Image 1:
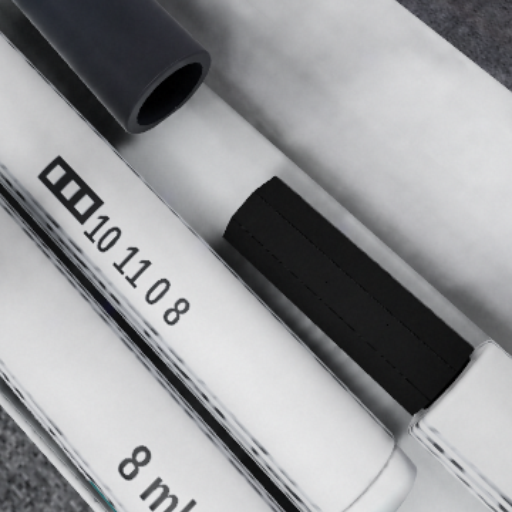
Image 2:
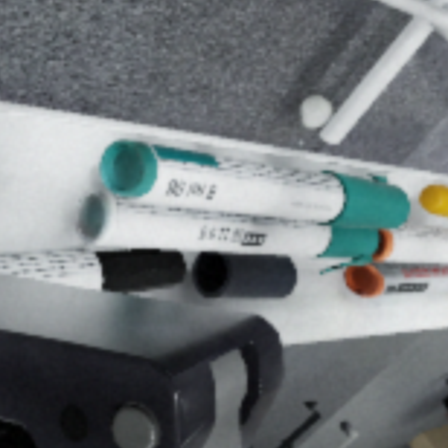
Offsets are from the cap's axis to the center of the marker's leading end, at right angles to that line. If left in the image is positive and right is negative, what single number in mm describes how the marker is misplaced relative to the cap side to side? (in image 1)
+3 mm

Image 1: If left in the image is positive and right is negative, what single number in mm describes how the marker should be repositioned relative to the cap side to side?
-3 mm

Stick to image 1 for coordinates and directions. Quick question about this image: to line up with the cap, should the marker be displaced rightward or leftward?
It should be displaced rightward.

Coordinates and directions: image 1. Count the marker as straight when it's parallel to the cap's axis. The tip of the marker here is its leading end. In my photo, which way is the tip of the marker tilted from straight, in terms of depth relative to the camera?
Away from the camera

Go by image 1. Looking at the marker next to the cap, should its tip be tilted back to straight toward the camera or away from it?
Its tip should be tilted back toward the camera.

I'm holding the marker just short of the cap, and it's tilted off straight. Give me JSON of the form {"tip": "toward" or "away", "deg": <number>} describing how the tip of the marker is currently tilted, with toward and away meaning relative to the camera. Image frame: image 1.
{"tip": "away", "deg": 6.0}

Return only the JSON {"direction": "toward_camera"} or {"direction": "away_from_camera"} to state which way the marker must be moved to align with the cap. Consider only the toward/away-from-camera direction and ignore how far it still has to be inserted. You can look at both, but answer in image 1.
{"direction": "away_from_camera"}

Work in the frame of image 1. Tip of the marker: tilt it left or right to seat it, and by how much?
Right by 4.8°

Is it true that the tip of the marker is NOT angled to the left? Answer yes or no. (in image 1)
no

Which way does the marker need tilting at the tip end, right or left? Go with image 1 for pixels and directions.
Right
